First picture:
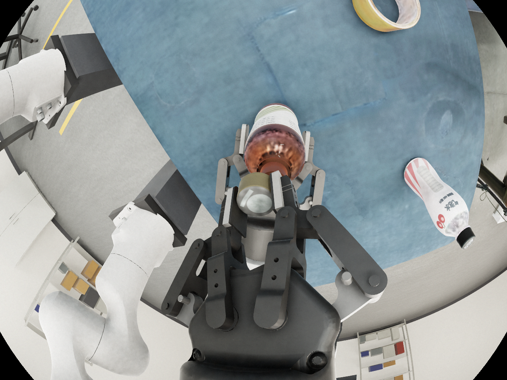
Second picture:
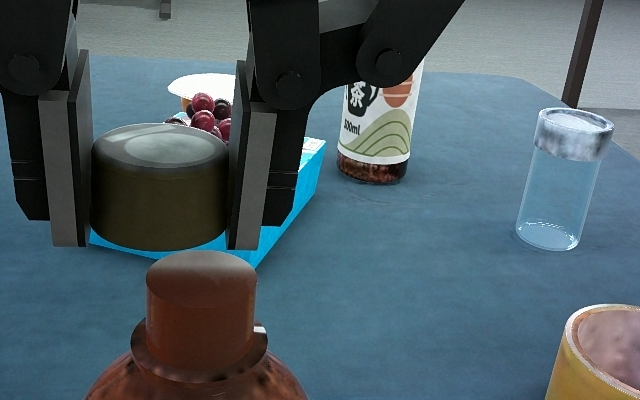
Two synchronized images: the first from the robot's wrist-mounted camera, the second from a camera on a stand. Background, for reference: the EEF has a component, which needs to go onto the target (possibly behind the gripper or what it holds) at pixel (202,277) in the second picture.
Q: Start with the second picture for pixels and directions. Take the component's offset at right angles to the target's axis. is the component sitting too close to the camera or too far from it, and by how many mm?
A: too far from the camera, 7.1 mm
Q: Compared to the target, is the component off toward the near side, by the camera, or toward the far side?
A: Toward the far side, 7.1 mm.
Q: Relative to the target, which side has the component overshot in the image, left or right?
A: Left
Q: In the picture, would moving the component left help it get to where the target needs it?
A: No
